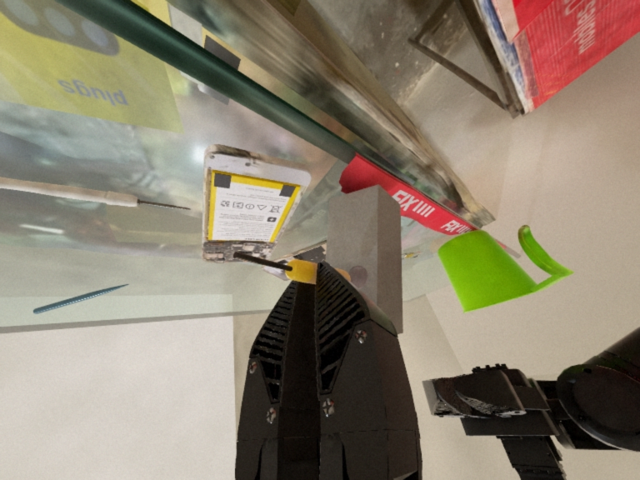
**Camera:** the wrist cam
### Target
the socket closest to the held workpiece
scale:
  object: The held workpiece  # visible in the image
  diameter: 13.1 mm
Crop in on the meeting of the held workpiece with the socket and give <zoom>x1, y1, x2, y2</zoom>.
<zoom>300, 240, 400, 340</zoom>
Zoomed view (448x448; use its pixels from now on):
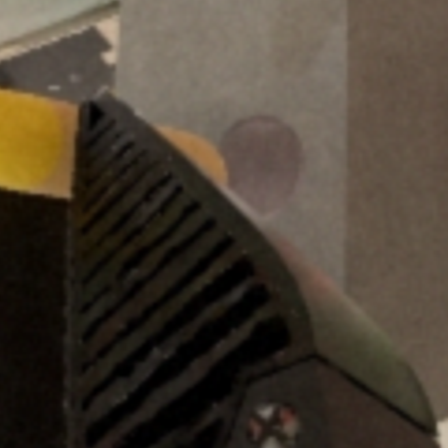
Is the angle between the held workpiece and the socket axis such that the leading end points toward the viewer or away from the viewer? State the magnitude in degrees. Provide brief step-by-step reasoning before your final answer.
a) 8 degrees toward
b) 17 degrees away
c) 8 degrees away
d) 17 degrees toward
If it were straight, the held workpiece would be seen about 35° from end-on
It's seen about 27° from end-on
Its rear end leans 35 - 27 = 8° toward the viewer, so its leading end points away from the viewer
Final answer: c
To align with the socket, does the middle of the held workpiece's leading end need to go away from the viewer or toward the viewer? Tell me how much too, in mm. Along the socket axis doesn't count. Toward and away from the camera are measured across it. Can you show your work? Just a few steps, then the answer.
Leading end at (199, 176), socket at (257, 167)
Gap along the axis ≈ 12.2 mm
Pushed straight in, it lands at (238, 182)
Its miss has a component of 16.7 px away from the viewer
Scale that way ≈ 4.82 px/mm
Offset = 16.7 / 4.82 = 3.5 mm
Final answer: 3.5 mm toward
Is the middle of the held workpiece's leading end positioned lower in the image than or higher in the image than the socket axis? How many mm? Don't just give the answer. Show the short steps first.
Leading end at (199, 176), socket at (257, 167)
Gap along the axis ≈ 12.2 mm
Pushed straight in, it lands at (238, 182)
Its miss has a component of 18.5 px toward the bottom of the picture
Scale that way ≈ 5.65 px/mm
Offset = 18.5 / 5.65 = 3.3 mm
Final answer: 3.3 mm lower
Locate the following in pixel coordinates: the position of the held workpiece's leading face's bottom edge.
(194, 208)
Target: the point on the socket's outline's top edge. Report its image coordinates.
(264, 120)
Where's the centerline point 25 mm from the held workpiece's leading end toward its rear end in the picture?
(123, 161)
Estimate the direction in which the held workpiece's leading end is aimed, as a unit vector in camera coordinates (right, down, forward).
[0.55, 0.24, 0.80]
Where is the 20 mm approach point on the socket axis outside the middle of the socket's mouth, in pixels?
(193, 154)
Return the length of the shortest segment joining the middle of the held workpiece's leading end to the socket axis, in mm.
4.8
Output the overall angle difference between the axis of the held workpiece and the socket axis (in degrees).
8
